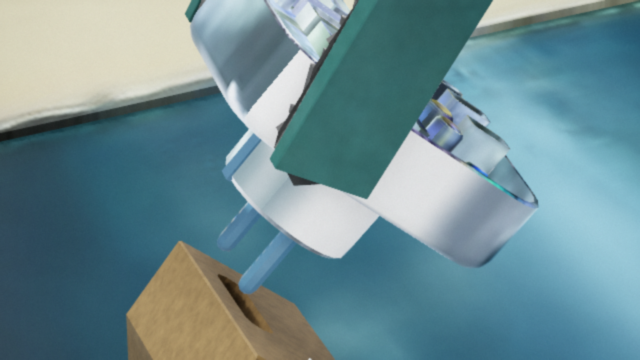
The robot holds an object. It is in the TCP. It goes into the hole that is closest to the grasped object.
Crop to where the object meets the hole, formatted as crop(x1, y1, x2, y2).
crop(110, 120, 350, 360)
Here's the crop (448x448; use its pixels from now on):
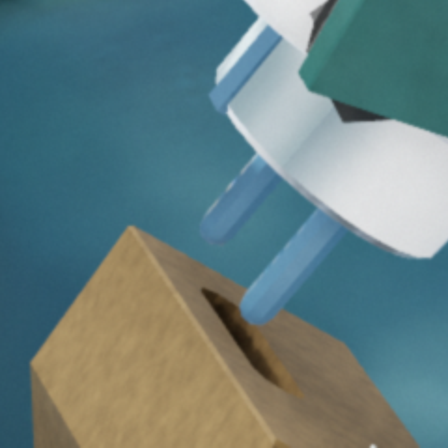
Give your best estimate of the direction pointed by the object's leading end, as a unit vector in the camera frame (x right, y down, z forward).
[-0.63, 0.74, 0.22]
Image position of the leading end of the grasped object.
x=227, y=278
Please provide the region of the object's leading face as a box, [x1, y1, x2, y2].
[191, 224, 264, 334]
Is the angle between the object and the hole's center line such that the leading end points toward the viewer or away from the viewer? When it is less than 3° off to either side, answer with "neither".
away
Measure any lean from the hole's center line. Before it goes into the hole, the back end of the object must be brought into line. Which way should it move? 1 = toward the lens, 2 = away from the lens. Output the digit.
2
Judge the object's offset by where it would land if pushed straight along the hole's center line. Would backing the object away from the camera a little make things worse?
Yes
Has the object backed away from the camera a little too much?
Yes
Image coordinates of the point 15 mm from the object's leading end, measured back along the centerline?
x=301, y=191
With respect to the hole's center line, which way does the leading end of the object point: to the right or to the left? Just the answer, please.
left
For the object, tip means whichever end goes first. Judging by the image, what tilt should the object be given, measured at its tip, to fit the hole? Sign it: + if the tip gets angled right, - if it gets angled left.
4°
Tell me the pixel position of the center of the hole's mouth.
x=251, y=342
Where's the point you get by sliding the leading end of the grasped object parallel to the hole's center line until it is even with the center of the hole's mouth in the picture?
x=209, y=303
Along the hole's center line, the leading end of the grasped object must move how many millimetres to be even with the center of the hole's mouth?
3.9 mm
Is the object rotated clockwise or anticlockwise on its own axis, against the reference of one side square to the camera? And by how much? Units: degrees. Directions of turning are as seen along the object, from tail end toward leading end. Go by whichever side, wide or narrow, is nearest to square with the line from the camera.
anticlockwise, 33°
